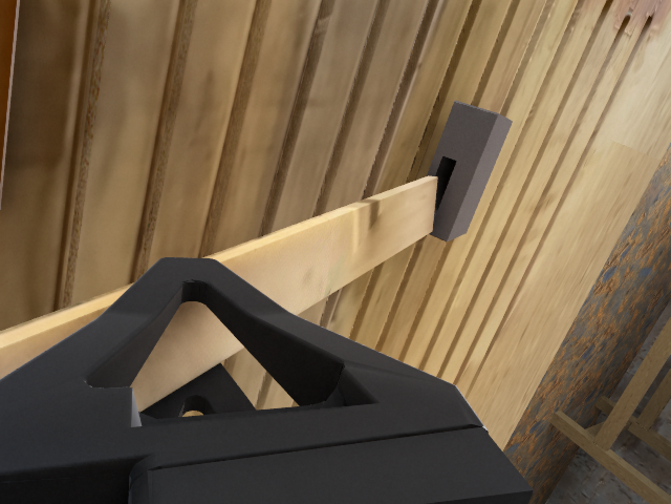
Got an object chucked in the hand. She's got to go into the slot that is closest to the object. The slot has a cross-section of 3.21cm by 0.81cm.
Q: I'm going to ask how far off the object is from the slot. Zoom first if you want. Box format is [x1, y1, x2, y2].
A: [330, 90, 510, 270]
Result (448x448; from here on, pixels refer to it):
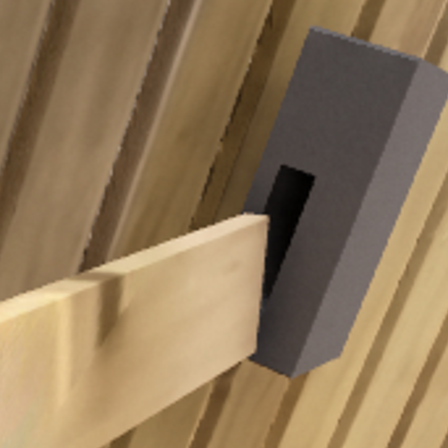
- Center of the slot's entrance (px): (271, 241)
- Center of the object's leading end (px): (250, 283)
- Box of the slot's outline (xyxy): [228, 163, 316, 317]
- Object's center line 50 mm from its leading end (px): (143, 336)
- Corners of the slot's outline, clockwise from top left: (281, 163), (316, 176), (261, 317), (228, 303)
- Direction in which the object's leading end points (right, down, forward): [0.55, -0.27, 0.79]
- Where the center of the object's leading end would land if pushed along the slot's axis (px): (255, 282)
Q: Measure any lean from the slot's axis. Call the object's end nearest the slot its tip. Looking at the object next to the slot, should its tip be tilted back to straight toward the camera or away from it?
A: Its tip should be tilted back away from the camera.
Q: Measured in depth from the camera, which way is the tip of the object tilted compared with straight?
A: Toward the camera
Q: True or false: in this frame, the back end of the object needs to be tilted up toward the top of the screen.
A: True
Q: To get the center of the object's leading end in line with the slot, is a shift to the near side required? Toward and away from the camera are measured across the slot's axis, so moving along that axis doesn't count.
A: Yes
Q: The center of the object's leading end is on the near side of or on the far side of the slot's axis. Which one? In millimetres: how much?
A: Far side, 4.5 mm
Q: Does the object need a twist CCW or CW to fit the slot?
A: It needs a 14° twist CW.
